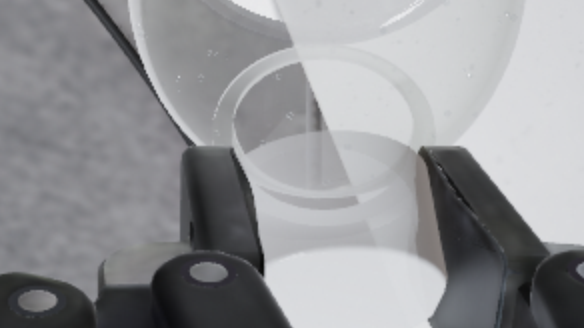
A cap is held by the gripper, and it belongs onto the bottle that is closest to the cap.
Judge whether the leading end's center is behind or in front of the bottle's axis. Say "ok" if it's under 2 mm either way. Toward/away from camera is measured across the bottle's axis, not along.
ok
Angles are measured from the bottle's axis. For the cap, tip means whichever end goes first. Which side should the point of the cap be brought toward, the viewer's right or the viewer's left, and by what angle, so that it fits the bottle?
The viewer's right, 6°
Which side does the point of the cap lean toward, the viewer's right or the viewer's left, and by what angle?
The viewer's left, 6°
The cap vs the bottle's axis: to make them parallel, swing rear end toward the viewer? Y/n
yes
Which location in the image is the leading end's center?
[322, 189]
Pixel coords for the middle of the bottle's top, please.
[322, 144]
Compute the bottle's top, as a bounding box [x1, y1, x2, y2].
[211, 51, 436, 227]
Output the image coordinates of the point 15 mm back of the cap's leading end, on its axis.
[334, 284]
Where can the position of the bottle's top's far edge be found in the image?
[322, 228]
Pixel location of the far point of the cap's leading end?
[318, 240]
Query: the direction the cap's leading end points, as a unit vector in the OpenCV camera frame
[0.00, -0.81, 0.59]
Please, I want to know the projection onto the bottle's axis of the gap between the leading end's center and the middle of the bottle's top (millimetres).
11.2 mm
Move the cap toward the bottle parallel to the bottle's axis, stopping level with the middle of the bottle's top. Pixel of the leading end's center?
[322, 141]
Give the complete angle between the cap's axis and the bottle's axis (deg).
20°
